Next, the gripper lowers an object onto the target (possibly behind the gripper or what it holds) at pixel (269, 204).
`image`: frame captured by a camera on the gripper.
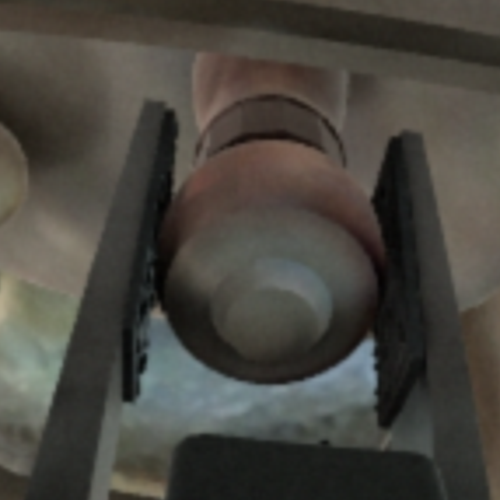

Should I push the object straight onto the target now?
Not yet. Move the object 5.2 mm farther from the camera. Then push it straight on.
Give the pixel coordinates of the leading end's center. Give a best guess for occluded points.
(270, 234)
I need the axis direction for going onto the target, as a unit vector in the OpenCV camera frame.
[0.02, -0.44, 0.90]
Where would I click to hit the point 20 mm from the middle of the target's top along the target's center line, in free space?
(268, 248)
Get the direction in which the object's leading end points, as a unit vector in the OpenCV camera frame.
[0.01, -0.46, 0.89]
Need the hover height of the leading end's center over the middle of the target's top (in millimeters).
23.8 mm
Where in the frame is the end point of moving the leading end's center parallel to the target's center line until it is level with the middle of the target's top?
(270, 182)
